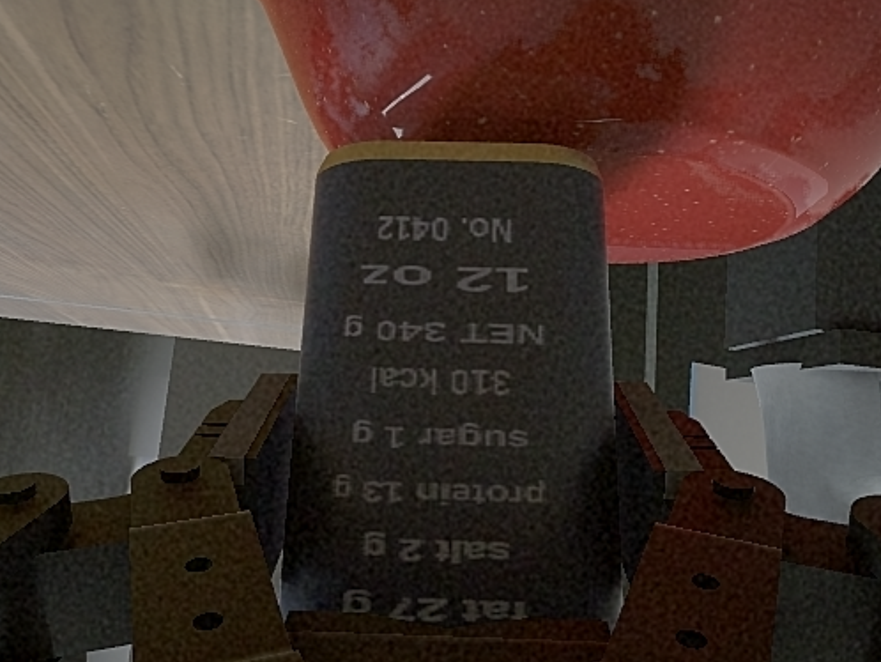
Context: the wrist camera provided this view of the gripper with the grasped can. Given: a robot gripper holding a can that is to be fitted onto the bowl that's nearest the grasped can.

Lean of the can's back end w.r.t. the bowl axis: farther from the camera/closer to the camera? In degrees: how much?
3 deg closer
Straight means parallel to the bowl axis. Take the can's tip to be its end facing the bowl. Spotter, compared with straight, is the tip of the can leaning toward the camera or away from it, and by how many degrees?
Away from the camera, 3°
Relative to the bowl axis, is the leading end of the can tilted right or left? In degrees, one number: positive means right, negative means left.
-4
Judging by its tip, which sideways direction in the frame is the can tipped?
Left
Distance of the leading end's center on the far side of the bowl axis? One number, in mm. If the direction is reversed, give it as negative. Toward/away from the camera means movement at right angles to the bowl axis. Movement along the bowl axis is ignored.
-13
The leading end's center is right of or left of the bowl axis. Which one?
left
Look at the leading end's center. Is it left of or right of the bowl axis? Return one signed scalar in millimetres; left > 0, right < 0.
+26
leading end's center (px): [454, 229]
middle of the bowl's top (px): [582, 217]
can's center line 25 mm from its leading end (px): [452, 350]
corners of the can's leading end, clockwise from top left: [312, 135], [611, 140], [541, 285], [362, 281]
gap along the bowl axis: 8 mm
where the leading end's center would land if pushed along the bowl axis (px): [458, 191]
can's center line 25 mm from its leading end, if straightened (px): [443, 351]
